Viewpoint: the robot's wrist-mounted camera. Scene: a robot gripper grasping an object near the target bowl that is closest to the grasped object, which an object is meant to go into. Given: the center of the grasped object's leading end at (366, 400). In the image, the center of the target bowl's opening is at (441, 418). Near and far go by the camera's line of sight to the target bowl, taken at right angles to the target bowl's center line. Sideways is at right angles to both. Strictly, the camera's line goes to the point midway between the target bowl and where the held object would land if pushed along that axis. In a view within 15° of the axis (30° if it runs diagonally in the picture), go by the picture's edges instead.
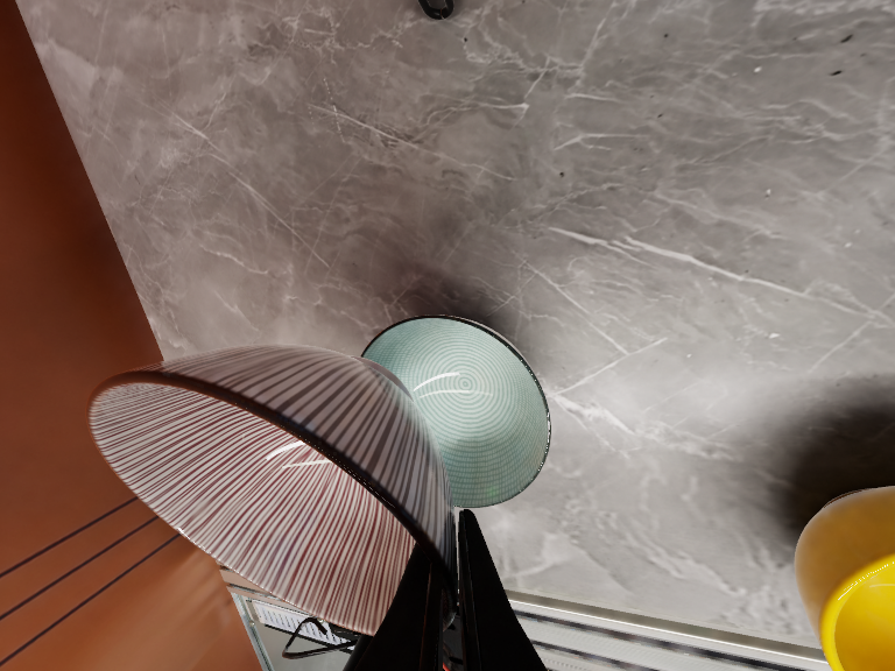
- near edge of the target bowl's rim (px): (512, 352)
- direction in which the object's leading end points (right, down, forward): [0.28, -0.48, 0.83]
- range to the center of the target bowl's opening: 16.7 cm
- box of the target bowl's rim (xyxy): [356, 319, 546, 505]
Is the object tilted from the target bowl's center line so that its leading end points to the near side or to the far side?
near side
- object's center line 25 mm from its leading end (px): (334, 442)
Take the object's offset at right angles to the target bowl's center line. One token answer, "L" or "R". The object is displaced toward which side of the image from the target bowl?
L
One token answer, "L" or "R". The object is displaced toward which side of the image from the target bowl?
L
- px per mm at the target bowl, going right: 1.9
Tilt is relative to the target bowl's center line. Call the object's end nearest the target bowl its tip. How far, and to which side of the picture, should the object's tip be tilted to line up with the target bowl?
12° to the right
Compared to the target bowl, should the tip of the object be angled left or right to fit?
Right.
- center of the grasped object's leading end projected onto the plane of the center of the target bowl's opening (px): (399, 375)
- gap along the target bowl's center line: 30.5 mm
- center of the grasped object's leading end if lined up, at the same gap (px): (416, 451)
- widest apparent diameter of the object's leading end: 109 px
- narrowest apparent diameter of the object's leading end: 71 px
